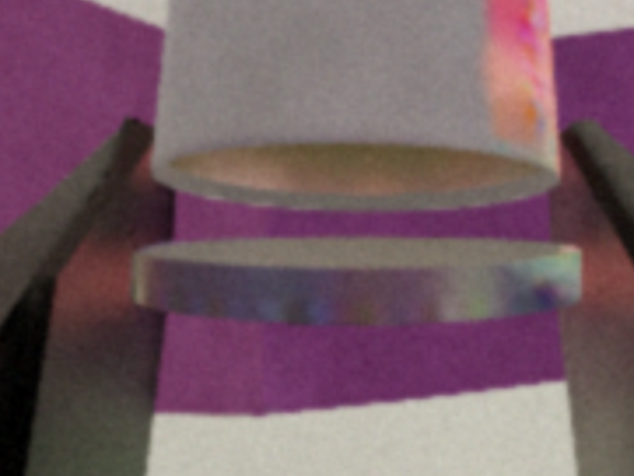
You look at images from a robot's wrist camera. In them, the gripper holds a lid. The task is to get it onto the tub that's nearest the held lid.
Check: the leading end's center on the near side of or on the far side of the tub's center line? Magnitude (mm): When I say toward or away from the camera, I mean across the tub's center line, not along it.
Hard to tell from this view: probably between 8 mm to the near side and 2 mm to the far side. A closer look or another angle would help.

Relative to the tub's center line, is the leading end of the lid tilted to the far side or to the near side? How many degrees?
near side, 10 degrees

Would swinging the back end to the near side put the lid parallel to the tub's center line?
yes

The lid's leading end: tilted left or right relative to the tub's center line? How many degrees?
left, 1 degree
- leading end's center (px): [355, 250]
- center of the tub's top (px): [355, 182]
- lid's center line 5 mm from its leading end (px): [355, 297]
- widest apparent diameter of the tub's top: 261 px
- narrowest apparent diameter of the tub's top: 44 px
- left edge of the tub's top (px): [223, 179]
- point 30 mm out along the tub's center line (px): [348, 463]
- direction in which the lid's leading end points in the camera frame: [0.00, -0.99, 0.13]
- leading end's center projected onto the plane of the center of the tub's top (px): [356, 182]
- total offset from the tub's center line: 0 mm
